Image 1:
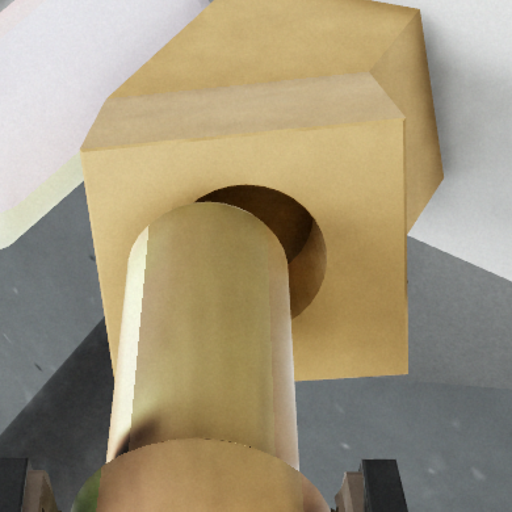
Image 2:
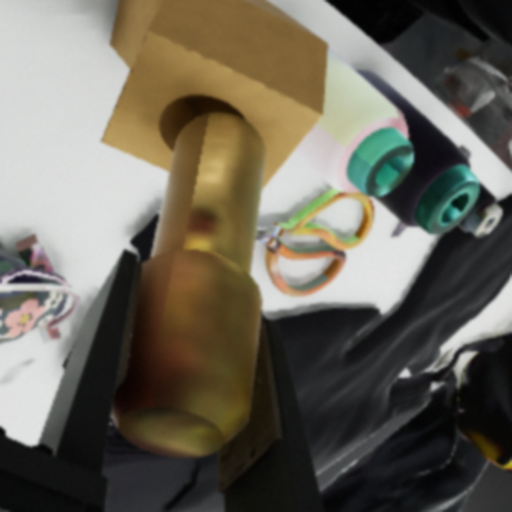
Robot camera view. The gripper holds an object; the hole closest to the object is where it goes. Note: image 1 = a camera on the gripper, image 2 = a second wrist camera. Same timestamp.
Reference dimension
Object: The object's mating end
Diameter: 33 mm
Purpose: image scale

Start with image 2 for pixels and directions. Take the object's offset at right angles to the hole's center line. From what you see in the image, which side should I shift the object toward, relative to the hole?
The left
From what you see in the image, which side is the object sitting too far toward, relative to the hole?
The right
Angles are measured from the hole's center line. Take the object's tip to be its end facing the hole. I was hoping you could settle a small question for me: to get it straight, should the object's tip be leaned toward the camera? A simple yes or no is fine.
Yes
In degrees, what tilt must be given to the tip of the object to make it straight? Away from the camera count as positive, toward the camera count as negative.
-9°
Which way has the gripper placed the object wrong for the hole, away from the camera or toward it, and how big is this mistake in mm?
Away from the camera, 3 mm.
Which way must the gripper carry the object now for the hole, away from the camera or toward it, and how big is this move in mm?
Toward the camera, 3 mm.
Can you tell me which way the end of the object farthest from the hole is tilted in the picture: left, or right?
Right
